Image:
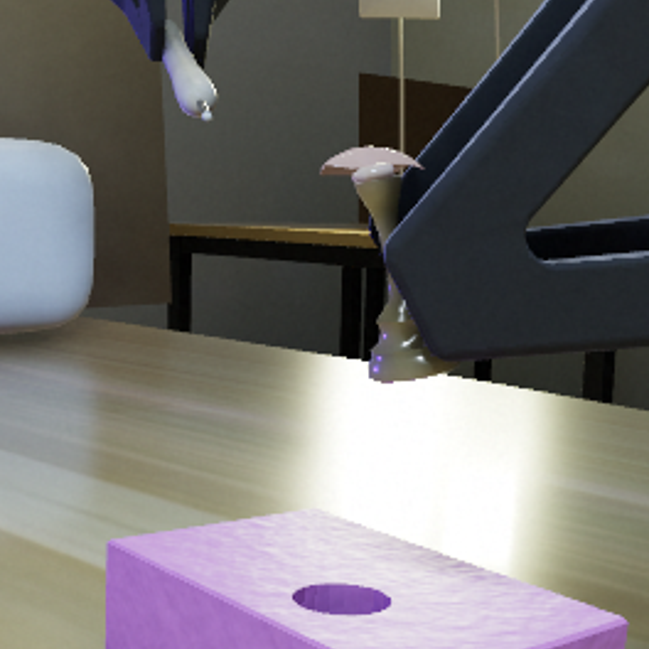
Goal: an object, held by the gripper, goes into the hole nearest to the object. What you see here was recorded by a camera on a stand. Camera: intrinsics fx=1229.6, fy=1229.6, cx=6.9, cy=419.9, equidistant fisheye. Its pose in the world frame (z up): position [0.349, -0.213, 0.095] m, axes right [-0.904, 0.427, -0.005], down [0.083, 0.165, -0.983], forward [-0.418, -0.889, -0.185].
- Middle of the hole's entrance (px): (341, 598)
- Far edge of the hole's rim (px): (344, 583)
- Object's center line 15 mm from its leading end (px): (391, 244)
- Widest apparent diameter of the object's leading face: 94 px
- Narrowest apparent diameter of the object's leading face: 17 px
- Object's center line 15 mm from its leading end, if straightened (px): (420, 242)
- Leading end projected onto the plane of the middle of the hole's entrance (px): (402, 588)
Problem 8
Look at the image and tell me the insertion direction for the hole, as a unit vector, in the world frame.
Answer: [0.00, 0.00, -1.00]
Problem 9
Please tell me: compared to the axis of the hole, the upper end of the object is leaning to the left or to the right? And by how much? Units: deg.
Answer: Left, 13.1°
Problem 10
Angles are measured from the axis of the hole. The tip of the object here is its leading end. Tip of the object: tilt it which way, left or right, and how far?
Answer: 13.1° to the left
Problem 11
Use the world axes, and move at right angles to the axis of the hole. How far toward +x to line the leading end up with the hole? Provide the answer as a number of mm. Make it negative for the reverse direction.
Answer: 9.0
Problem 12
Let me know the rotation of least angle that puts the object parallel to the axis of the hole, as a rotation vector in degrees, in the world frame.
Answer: [-7, -11, 0]
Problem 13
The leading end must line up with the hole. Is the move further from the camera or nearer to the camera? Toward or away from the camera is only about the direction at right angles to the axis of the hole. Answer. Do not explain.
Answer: Nearer
